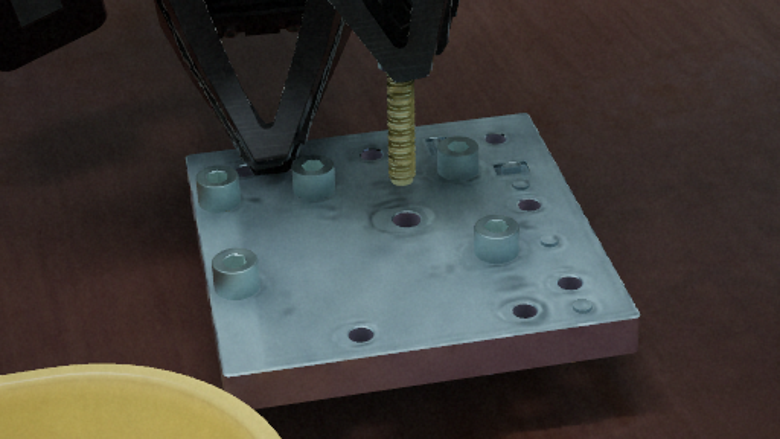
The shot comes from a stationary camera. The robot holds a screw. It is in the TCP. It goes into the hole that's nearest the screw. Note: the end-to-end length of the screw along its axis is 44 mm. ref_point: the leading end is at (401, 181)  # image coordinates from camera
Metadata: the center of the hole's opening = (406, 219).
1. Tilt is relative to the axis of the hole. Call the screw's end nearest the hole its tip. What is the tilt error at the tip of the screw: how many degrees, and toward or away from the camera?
6° toward the camera
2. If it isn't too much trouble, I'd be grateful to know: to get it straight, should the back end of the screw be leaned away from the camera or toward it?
Toward
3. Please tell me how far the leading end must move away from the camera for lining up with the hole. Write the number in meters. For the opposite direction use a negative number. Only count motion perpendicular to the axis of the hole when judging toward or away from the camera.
-0.008
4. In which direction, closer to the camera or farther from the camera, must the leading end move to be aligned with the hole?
closer
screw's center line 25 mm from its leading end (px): (400, 101)
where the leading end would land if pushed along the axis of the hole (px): (402, 203)
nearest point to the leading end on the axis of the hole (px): (406, 196)
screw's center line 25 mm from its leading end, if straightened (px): (399, 105)
